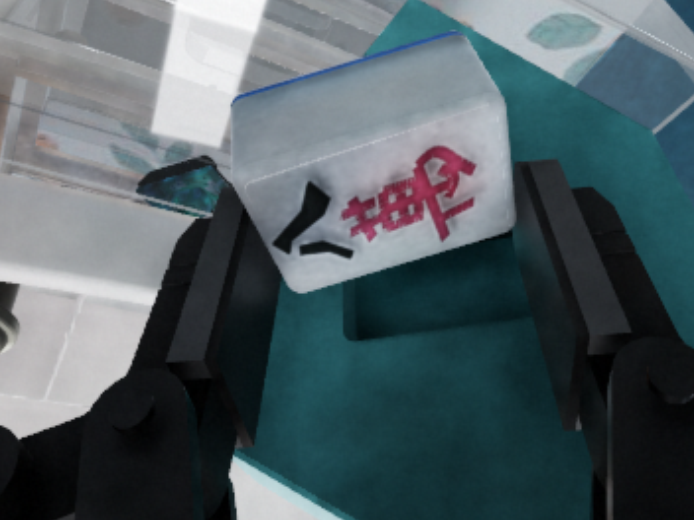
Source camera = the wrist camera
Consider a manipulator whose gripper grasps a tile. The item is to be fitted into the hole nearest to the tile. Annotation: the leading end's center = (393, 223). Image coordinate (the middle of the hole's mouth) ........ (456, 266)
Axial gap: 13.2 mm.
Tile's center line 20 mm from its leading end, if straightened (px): (372, 155)
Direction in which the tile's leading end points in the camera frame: [0.22, 0.73, 0.65]
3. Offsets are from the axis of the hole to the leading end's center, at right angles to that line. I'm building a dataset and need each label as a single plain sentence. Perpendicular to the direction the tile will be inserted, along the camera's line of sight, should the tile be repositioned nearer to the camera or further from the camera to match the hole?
It should be repositioned nearer to the camera.
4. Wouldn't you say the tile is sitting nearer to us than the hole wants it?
No
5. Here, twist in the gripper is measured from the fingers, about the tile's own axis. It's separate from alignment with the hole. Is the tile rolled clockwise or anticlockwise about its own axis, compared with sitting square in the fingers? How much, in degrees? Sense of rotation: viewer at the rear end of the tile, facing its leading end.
Anticlockwise, 11 degrees
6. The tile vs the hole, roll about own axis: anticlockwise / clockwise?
Anticlockwise
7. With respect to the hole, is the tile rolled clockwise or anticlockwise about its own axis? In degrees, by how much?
Anticlockwise, 9 degrees
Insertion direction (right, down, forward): [0.22, 0.70, 0.68]
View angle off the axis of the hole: 32 degrees
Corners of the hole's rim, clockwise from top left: (342, 232), (559, 197), (597, 308), (343, 343)
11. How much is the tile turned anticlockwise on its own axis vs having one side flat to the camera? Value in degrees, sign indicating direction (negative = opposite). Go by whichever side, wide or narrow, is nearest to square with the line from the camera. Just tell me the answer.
0
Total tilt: 2 degrees
